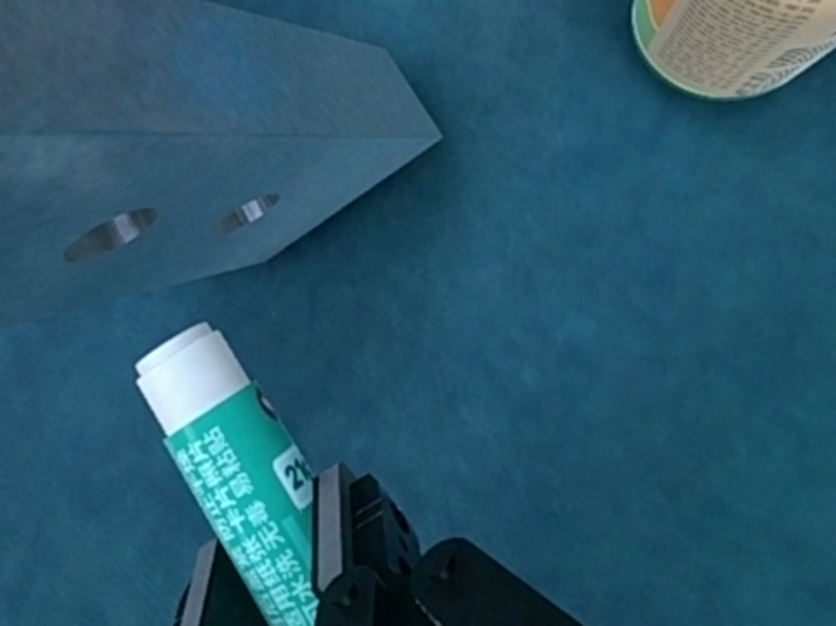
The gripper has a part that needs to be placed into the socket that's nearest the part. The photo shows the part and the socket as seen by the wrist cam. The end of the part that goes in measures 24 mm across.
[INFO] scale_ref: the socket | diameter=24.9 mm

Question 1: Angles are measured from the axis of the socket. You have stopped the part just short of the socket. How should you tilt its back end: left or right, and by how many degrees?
Left, 3°
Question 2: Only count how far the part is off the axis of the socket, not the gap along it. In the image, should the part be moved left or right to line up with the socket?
Left
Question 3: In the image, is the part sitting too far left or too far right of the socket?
Right
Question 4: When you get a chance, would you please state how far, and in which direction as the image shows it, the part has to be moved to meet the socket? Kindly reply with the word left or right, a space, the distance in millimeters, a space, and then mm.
left 0.8 mm
